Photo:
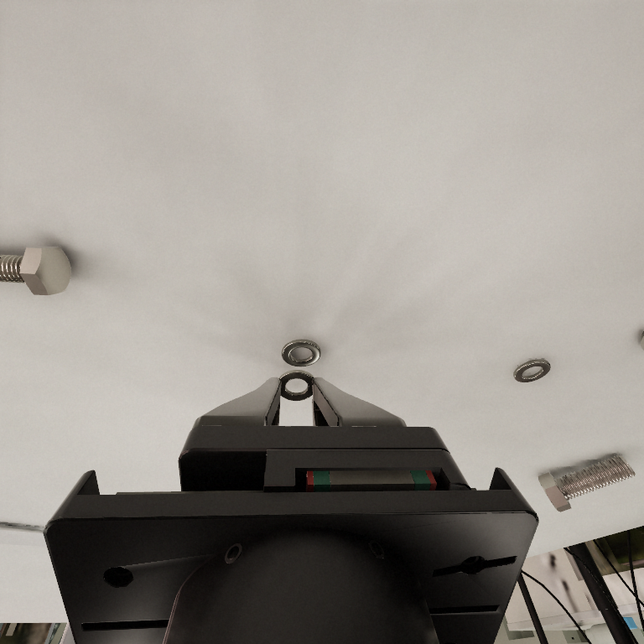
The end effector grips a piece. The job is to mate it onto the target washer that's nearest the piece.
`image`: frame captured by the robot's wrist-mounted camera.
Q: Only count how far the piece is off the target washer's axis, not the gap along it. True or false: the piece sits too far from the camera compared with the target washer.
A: True

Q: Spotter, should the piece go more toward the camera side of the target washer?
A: Yes

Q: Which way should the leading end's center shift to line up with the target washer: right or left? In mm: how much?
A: right, 2.7 mm

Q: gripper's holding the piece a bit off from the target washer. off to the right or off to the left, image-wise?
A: to the left

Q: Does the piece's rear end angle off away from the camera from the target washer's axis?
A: no

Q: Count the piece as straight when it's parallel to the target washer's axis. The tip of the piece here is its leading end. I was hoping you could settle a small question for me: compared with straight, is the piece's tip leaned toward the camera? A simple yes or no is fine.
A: No
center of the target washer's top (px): [301, 355]
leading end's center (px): [296, 384]
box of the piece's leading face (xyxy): [276, 369, 316, 398]
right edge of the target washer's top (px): [321, 354]
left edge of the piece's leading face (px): [276, 385]
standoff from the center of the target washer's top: 11.5 mm
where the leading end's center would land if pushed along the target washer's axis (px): [296, 365]
